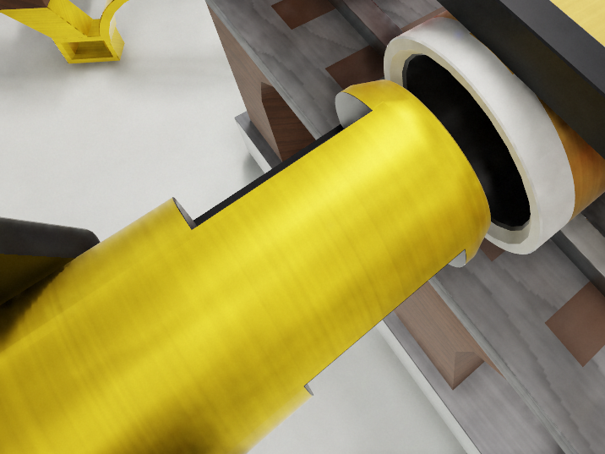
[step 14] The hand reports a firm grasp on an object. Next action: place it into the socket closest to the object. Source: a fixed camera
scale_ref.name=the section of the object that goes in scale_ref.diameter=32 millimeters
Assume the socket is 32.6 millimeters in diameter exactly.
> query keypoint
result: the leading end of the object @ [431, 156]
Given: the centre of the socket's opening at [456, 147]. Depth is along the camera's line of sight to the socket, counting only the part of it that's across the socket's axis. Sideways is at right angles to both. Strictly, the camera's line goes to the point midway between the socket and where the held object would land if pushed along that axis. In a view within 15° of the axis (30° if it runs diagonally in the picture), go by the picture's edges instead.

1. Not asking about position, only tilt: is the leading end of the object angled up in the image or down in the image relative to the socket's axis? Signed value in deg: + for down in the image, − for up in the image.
-2
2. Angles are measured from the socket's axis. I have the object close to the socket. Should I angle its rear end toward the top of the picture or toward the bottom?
Top
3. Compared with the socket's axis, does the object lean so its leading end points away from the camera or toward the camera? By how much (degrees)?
Toward, 1°
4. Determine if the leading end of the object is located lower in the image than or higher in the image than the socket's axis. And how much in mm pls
Higher, 1 mm
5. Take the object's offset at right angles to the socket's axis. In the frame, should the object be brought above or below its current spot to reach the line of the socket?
Below
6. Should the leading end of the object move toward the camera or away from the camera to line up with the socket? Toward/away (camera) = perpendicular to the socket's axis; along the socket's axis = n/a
Away
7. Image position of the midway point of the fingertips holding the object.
[110, 407]
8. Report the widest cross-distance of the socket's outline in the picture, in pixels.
217 px
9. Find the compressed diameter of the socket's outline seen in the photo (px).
73 px
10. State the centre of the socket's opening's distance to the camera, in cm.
10.9 cm
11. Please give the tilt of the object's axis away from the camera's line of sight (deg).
74°
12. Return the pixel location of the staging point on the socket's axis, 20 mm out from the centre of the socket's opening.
[349, 220]
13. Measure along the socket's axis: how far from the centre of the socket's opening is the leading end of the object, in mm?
5 mm
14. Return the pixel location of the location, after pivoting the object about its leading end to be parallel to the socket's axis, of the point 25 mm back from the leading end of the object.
[283, 256]
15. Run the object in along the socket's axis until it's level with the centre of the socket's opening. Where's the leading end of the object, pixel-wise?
[456, 139]
